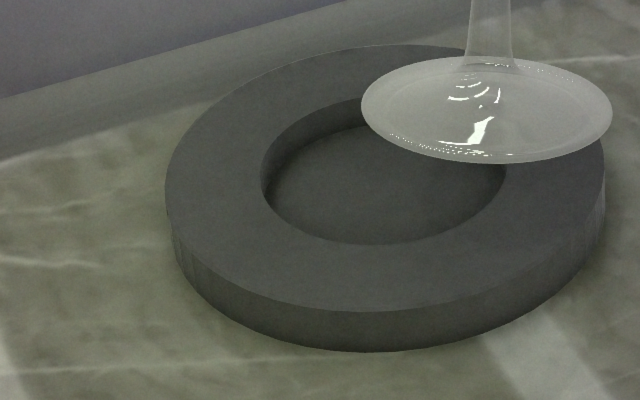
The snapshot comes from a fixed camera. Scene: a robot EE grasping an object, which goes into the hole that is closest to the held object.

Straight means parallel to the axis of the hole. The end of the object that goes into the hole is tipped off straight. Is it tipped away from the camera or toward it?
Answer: toward

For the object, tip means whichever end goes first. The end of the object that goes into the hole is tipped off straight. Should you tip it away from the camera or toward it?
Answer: away

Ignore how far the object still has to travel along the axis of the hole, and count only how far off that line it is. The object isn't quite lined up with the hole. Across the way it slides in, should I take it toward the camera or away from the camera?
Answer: away

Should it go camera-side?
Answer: No.

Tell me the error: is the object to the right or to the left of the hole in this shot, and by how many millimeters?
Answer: To the right, 28.8 millimeters

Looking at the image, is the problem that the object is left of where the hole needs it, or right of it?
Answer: It's right of it.

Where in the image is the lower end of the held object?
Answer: (486, 112)

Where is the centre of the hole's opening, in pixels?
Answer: (383, 167)

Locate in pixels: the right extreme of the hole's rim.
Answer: (507, 157)

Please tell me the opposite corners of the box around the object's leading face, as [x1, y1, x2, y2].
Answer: [361, 64, 611, 166]

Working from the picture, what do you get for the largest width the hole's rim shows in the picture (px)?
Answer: 247 px

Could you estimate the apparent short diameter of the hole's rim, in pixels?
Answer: 148 px

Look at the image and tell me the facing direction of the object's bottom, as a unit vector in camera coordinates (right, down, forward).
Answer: [-0.01, 0.90, 0.44]

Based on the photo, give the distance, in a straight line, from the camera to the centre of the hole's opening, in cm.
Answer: 68.4 cm

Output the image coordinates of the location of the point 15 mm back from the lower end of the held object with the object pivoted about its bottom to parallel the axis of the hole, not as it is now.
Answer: (483, 66)

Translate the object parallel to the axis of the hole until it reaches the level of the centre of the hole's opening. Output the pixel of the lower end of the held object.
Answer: (490, 180)
